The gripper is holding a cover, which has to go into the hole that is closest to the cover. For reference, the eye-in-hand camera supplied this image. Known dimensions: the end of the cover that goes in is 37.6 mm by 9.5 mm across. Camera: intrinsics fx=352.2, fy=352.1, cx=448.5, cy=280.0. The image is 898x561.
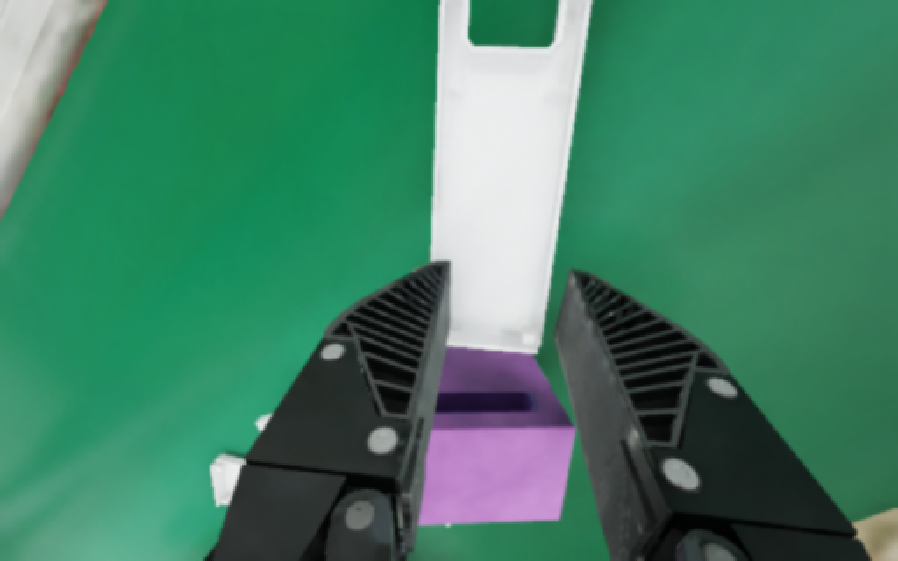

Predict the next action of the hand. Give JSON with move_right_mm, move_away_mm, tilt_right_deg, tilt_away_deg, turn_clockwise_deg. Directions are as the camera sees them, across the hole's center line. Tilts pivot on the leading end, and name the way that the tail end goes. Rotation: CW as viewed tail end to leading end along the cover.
{"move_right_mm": -0.1, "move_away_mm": 0.0, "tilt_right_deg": -1, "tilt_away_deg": 0, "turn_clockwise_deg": -10}
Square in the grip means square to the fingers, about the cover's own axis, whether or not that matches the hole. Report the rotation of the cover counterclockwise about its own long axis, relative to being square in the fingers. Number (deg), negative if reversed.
0
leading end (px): (483, 342)
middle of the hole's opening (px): (478, 402)
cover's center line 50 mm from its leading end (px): (497, 189)
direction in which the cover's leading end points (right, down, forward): [-0.05, 0.95, 0.31]
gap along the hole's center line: 23.7 mm
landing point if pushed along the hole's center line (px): (478, 402)
